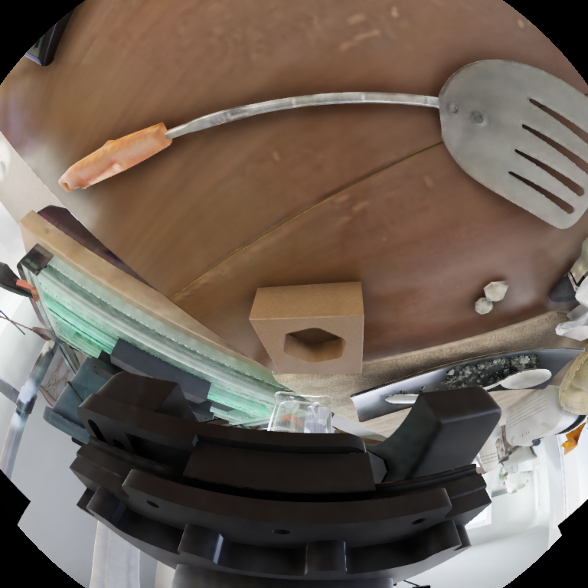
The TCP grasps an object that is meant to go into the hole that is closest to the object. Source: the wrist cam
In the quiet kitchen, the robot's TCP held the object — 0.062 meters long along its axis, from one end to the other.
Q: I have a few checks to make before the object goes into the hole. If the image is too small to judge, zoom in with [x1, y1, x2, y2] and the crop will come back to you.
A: [230, 330, 380, 480]
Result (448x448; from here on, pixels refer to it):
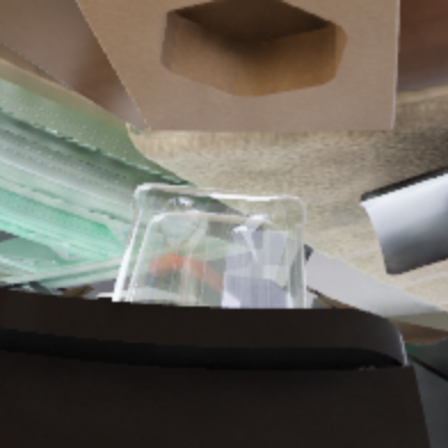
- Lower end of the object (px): x=220, y=191
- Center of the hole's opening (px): x=250, y=51
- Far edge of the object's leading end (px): x=221, y=189
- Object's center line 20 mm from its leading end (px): x=211, y=282
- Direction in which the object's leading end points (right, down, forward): [0.10, -0.93, 0.35]
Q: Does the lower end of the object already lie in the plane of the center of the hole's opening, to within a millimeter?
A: No
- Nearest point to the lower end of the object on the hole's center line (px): x=238, y=185
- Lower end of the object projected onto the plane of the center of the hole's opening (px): x=234, y=59
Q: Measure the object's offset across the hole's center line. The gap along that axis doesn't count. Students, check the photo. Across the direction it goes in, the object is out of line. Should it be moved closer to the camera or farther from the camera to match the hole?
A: Closer
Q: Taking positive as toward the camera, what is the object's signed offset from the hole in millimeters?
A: -4.4 mm
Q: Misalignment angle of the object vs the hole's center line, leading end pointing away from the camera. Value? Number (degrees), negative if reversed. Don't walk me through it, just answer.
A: -22
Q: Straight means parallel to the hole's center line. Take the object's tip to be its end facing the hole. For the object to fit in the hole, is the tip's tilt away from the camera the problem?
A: No
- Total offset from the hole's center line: 0.57 cm
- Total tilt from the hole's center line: 22°
